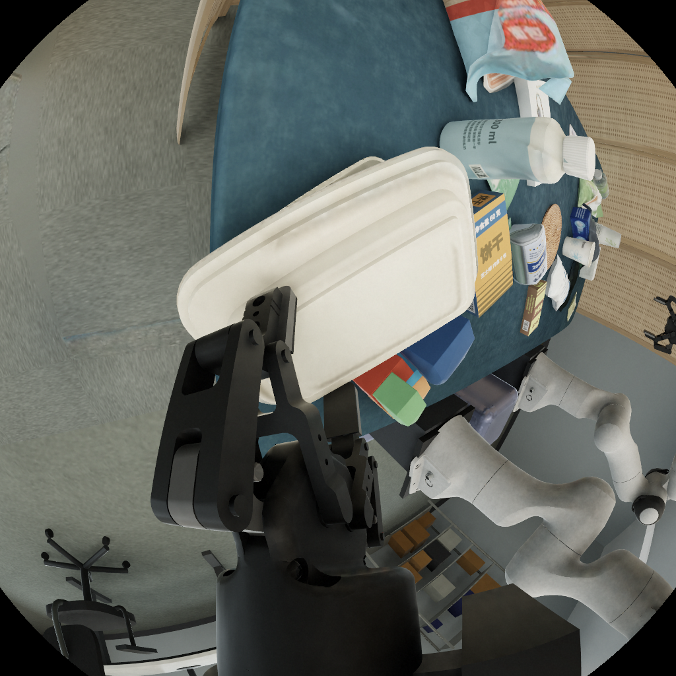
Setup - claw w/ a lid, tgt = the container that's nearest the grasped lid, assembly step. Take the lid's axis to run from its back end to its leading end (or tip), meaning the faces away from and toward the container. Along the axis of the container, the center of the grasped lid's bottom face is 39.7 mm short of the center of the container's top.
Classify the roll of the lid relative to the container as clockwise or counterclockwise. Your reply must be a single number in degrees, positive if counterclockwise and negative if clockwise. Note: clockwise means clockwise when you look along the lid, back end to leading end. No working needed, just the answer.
-4
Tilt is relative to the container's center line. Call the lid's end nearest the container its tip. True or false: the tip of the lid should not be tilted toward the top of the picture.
True
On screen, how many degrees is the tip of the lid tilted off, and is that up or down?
13°, up
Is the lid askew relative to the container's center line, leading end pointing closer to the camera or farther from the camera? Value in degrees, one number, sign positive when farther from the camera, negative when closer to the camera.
+5
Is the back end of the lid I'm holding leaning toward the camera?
Yes.
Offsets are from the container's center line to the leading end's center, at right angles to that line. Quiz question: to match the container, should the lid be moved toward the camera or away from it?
Away from it
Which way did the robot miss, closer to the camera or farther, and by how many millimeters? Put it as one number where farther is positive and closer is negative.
-4.9 mm
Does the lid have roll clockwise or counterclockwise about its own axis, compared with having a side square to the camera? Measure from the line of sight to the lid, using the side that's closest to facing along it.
clockwise
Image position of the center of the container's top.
[325, 269]
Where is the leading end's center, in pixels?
[350, 283]
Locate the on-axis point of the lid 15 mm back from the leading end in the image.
[360, 295]
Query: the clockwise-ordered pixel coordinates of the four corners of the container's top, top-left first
[174, 293], [384, 147], [424, 260], [272, 392]
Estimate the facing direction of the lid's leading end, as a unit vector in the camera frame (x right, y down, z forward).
[-0.36, -0.58, 0.73]
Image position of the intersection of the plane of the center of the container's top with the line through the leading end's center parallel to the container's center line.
[319, 269]
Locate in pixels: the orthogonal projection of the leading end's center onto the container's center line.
[357, 283]
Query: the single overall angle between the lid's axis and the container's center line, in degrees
14
